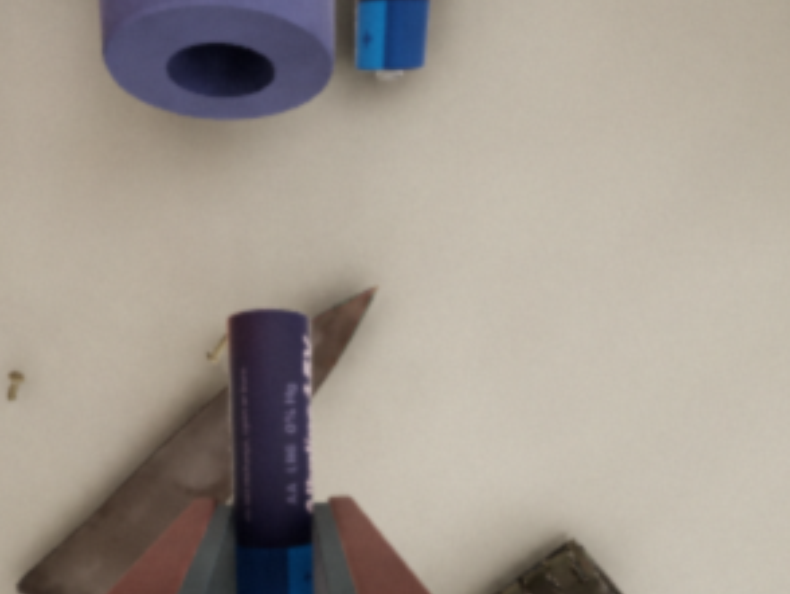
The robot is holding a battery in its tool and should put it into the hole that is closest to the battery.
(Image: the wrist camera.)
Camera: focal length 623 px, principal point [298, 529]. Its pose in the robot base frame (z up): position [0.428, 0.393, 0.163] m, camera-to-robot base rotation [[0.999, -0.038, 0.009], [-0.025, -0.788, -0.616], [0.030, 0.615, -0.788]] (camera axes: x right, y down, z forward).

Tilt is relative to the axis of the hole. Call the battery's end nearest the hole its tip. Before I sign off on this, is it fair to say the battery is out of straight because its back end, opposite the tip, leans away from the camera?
No
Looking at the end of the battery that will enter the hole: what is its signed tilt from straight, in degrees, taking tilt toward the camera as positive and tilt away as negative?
-5°
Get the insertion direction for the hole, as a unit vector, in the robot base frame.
[0.02, 0.90, -0.43]
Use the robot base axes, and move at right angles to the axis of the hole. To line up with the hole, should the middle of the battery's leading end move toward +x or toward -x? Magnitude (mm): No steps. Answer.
6.2 mm -x
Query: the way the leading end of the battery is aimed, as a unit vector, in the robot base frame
[0.02, 0.86, -0.50]
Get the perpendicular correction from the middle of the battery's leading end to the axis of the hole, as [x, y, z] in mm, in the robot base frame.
[-6.2, 0.8, 1.5]
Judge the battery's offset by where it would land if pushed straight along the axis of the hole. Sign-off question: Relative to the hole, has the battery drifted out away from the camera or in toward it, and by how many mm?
Out away from the camera, 1.4 mm
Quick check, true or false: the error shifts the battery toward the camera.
False
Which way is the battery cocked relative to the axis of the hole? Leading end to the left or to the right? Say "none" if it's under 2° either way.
none
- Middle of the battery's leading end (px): [268, 316]
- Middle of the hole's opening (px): [221, 72]
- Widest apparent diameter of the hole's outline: 109 px
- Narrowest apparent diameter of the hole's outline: 54 px
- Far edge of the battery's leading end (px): [267, 324]
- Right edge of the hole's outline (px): [275, 73]
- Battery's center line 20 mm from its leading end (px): [271, 437]
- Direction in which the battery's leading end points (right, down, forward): [-0.02, -0.99, -0.13]
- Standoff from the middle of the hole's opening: 35.5 mm
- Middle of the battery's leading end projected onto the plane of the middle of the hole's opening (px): [262, 77]
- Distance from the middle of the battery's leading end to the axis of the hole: 6.4 mm
